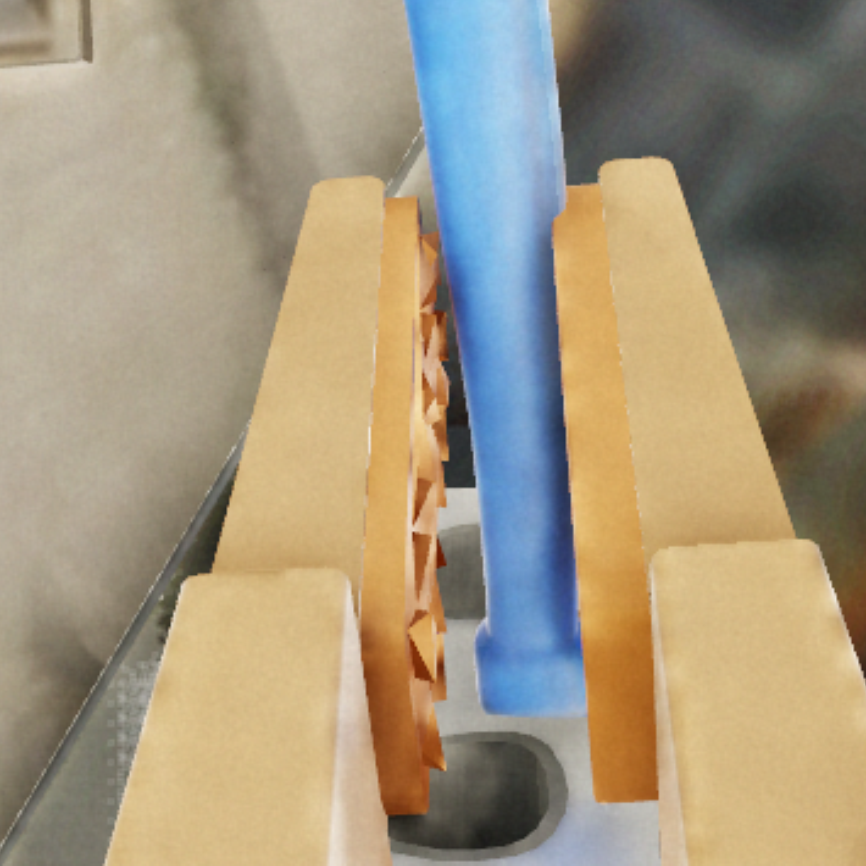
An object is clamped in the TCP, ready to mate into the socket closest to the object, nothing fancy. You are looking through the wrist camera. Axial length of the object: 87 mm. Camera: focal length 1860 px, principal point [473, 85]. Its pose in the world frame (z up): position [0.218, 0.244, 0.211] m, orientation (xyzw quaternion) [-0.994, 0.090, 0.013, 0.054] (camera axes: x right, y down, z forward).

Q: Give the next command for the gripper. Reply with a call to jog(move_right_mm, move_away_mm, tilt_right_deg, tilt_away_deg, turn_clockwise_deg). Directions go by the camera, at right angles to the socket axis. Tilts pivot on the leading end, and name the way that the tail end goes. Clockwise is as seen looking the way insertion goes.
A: jog(-6.2, -2.0, 1, 5, 0)

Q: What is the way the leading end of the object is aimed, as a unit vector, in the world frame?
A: [-0.08, -0.78, -0.63]

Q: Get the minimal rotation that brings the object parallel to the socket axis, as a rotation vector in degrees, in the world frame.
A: [-5, 1, 0]

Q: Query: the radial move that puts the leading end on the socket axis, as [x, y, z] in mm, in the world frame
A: [-6.2, -0.6, 2.0]

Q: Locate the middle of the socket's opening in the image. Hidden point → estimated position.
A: [459, 794]

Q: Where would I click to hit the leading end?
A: [539, 714]

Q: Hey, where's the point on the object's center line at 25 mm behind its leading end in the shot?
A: [514, 458]

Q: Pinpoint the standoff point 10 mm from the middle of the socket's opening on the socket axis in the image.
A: [448, 691]

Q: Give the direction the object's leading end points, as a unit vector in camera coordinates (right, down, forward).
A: [0.08, 0.84, 0.54]

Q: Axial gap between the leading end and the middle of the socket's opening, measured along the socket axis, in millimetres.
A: 5 mm

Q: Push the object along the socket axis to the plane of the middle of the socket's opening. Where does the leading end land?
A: [543, 762]

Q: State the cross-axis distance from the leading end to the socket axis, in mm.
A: 7 mm
